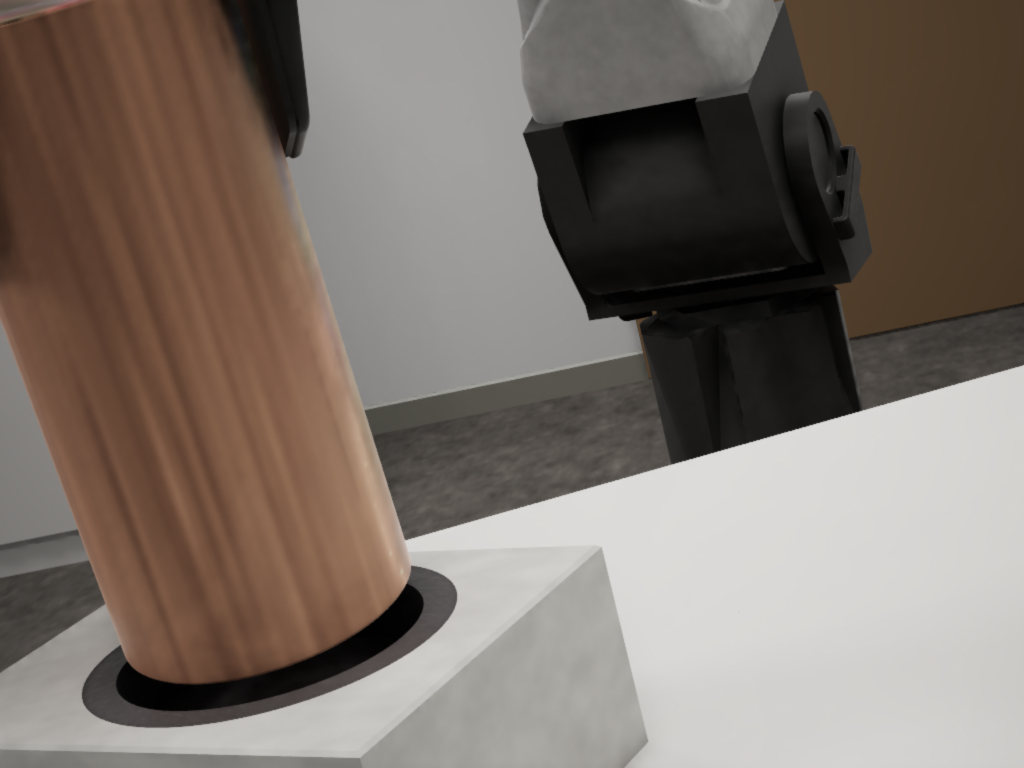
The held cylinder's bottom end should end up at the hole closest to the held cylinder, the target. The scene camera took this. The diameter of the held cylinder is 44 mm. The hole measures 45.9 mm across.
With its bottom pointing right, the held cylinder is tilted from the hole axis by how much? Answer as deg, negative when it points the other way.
+3

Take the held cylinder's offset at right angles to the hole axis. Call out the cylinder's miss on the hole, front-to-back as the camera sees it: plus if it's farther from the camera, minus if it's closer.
+5.7 mm

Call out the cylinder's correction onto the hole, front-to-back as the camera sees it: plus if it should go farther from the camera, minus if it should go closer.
-5.7 mm

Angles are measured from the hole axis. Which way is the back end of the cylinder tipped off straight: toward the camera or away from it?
The back end is tipped toward the camera.

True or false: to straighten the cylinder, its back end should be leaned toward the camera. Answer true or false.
false
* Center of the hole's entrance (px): (270, 640)
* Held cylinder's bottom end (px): (268, 604)
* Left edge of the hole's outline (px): (116, 685)
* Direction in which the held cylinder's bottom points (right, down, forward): [0.25, 0.90, 0.36]
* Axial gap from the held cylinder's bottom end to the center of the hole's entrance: 3.4 mm
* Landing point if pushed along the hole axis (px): (274, 625)
